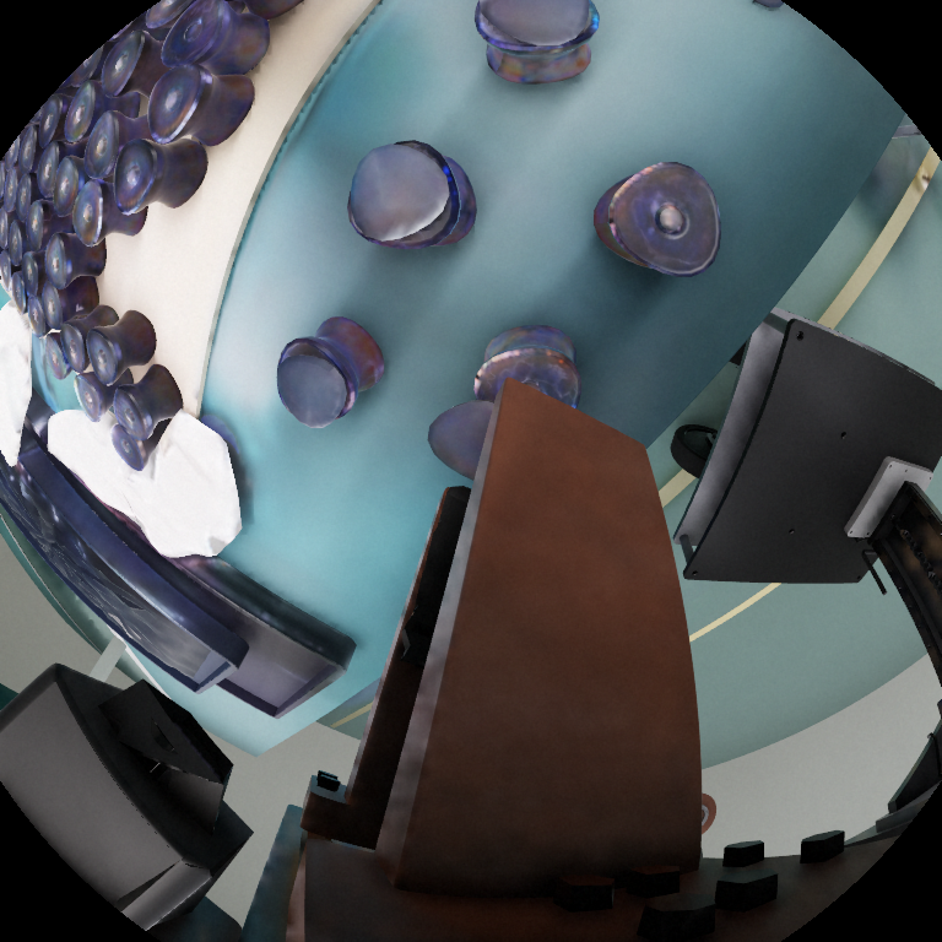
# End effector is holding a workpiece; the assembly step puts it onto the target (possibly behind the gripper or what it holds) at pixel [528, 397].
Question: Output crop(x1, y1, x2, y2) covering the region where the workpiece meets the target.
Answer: crop(340, 300, 630, 590)
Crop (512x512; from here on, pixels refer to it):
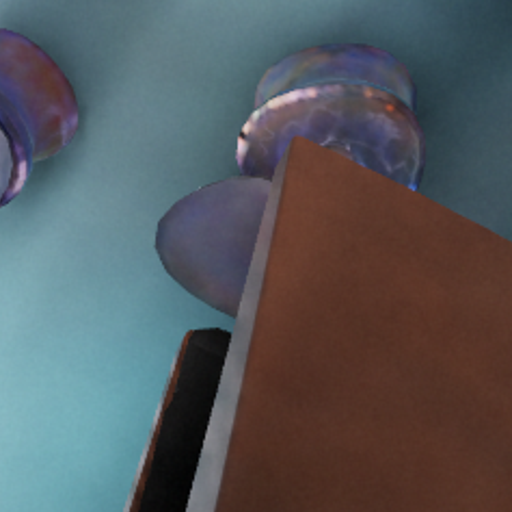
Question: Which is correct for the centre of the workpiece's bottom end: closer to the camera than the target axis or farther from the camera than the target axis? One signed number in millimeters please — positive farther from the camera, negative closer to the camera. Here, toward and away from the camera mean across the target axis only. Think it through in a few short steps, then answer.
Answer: Leading end at [249, 251], target at [332, 171]
Gap along the axis ≈ 13.7 mm
Pushed straight on, it lands at [264, 195]
Its miss has a component of 36.4 px farther from the camera
Scale that way ≈ 7.3 px/mm
Offset = 36.4 / 7.3 = 5.0 mm
=> 5.0
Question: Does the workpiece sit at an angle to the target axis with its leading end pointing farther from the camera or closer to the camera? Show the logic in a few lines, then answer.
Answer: Leading end at [249, 251]
10 mm back along its center line: [224, 313]
If it were straight, that would be at [234, 305]
The difference has a component of 11.2 px farther from the camera
At about 8.25 px/mm, that's 11.2 / 8.25 = 1.4 mm
Its rear end leans asin(1.4 / 10) = 8° that way, so its leading end points closer to the camera
=> closer
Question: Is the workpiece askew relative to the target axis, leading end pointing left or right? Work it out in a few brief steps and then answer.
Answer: Leading end at [249, 251]
10 mm back along its center line: [224, 313]
If it were straight, that would be at [234, 305]
The difference has a component of 8.6 px left
At about 10.28 px/mm, that's 8.6 / 10.28 = 0.8 mm
Its rear end leans asin(0.8 / 10) = 5° that way, so its leading end points right
=> right
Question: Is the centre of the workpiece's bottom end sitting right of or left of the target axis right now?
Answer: left
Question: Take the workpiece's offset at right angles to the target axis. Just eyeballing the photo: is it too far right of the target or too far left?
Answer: It's too far left.
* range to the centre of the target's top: 8.4 cm
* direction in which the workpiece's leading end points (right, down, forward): [0.26, -0.66, 0.71]
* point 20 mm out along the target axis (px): [324, 257]
